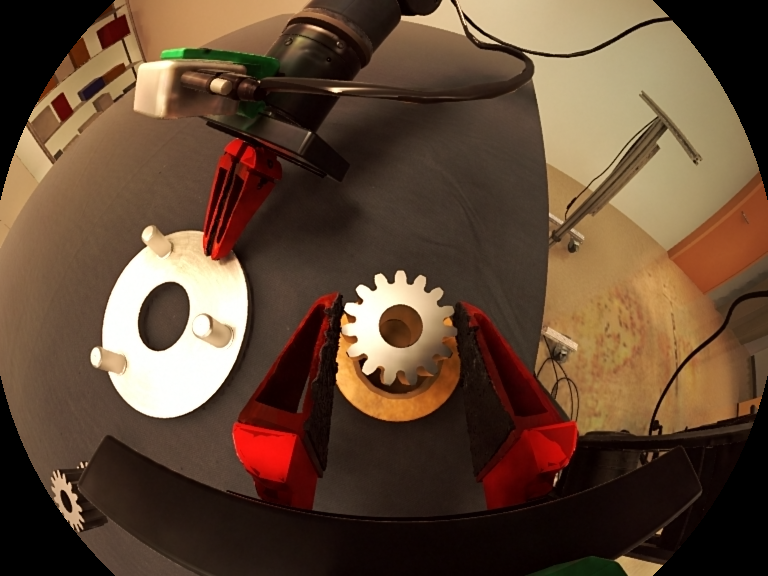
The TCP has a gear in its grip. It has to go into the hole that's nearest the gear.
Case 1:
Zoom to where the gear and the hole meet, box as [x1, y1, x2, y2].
[300, 260, 480, 440]
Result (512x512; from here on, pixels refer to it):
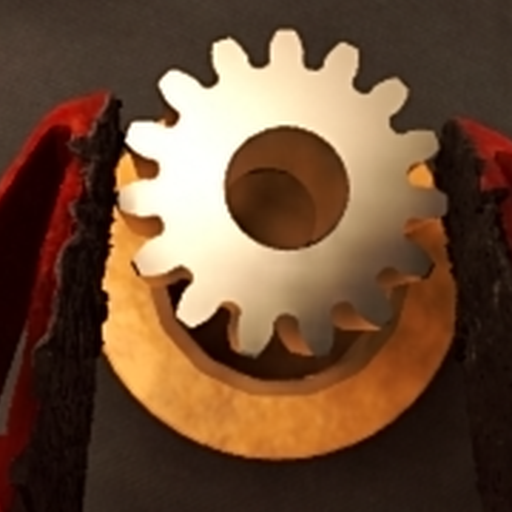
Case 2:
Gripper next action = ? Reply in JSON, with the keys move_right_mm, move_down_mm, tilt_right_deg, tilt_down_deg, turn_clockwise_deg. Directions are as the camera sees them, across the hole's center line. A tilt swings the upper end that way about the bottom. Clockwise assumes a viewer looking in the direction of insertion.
{"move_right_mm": 6.0, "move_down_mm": 3.0, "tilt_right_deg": 3, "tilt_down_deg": -6, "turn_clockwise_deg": 0}
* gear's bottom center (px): [267, 216]
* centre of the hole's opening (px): [281, 264]
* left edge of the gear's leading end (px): [130, 212]
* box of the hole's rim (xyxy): [163, 153, 393, 380]
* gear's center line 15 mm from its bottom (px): [277, 200]
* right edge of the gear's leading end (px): [400, 216]
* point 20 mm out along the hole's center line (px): [300, 241]
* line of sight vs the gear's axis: 10°
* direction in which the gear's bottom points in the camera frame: [-0.06, 0.31, 0.95]
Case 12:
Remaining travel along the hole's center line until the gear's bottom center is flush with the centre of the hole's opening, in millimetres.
Hard to tell from nearly end-on: probably 21 to 37 mm. A side view would help.
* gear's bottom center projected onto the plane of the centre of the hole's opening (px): [249, 248]
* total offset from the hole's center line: 6.7 mm
